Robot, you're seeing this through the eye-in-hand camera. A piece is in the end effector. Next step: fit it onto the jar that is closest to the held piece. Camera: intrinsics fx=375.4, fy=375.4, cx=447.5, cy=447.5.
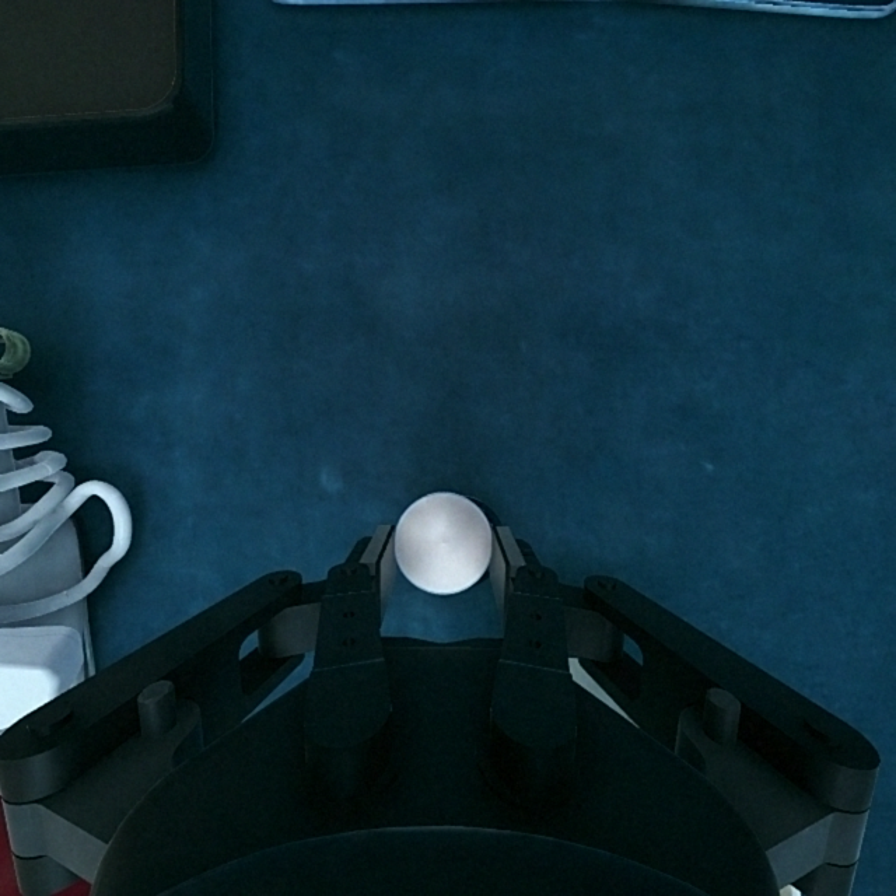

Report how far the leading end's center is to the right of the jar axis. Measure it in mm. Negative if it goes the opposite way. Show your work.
Leading end at x=443, y=538, jar at x=462, y=545
Gap along the axis ≈ 3.4 mm
Pushed straight on, it lands at x=443, y=537
Its miss has a component of 18.5 px to the left
Scale that way ≈ 2.27 px/mm
Offset = 18.5 / 2.27 = 8.1 mm
So: -8.1
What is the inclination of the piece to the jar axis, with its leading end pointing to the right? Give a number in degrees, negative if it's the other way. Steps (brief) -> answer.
Leading end at x=443, y=538
10 mm back along its center line: x=443, y=542
If it were straight, that would be at x=443, y=542
The difference has a component of 0.2 px to the right
At about 2.47 px/mm, that's 0.2 / 2.47 = 0.1 mm
Its back end leans asin(0.1 / 10) = 1° that way, so its leading end points to the left
So: -1
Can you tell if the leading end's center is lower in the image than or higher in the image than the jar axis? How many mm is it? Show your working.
Leading end at x=443, y=538, jar at x=462, y=545
Gap along the axis ≈ 3.4 mm
Pushed straight on, it lands at x=443, y=537
Its miss has a component of 8.1 px toward the top of the picture
Scale that way ≈ 2.31 px/mm
Offset = 8.1 / 2.31 = 3.5 mm
So: 3.5 mm higher
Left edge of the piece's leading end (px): x=397, y=538
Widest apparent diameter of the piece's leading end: 95 px
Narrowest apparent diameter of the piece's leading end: 92 px
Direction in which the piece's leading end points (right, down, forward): [-0.01, 0.09, 1.00]
